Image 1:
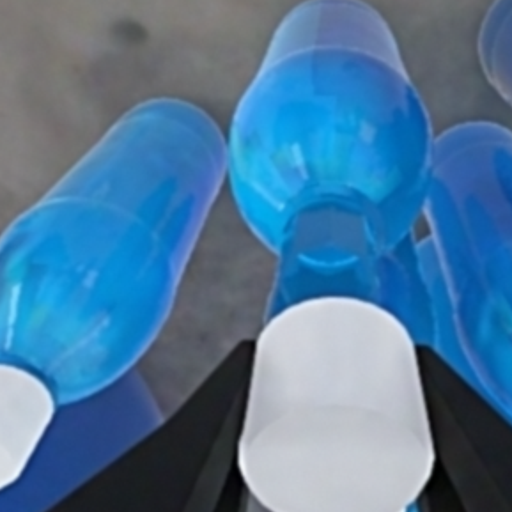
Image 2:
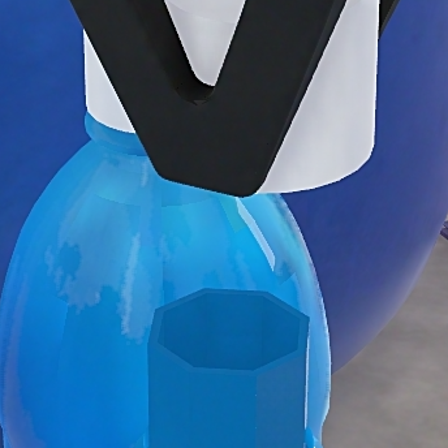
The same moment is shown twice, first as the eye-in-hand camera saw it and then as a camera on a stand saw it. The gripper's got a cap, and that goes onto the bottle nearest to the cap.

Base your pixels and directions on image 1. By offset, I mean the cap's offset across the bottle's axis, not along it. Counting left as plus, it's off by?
-1.7 mm
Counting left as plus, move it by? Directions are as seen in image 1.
1.7 mm
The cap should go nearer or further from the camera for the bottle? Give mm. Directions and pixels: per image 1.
Further, 5.7 mm.
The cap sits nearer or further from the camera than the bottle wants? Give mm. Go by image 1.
Nearer, 5.7 mm.
